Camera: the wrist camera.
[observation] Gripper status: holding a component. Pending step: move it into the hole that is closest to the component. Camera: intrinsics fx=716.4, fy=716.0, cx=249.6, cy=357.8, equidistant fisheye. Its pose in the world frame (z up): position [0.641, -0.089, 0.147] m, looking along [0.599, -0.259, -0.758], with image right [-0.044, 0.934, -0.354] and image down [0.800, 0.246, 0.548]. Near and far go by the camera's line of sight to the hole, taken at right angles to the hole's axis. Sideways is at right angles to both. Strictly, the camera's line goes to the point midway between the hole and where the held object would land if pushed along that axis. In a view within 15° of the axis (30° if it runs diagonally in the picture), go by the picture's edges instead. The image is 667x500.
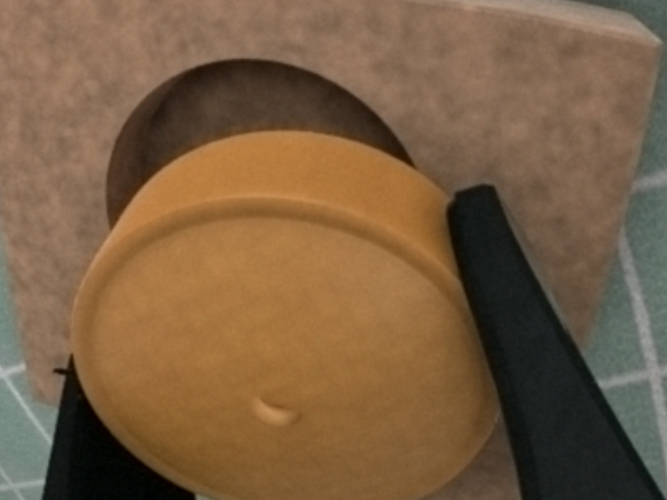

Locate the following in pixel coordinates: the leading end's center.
[297, 312]

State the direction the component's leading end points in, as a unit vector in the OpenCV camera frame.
[0.19, -0.67, 0.72]

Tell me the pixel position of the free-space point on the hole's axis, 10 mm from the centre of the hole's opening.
[237, 255]

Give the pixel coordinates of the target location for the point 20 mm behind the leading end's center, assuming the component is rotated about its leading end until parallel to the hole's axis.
[252, 386]

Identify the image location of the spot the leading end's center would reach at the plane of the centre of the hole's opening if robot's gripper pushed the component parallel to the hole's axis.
[328, 261]

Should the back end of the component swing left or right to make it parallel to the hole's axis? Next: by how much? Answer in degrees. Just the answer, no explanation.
left, 12°

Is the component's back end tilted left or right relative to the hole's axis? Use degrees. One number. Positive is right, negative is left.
12

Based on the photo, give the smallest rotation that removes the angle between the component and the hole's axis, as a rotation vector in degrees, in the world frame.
[10, -6, 0]

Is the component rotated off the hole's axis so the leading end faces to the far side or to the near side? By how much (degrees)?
near side, 1°

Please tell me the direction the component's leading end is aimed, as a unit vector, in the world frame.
[-0.11, -0.18, -0.98]

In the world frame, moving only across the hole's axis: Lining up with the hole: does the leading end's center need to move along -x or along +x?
-x

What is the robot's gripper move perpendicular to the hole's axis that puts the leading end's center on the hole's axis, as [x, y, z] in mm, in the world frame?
[-2.9, -13.4, 0.0]
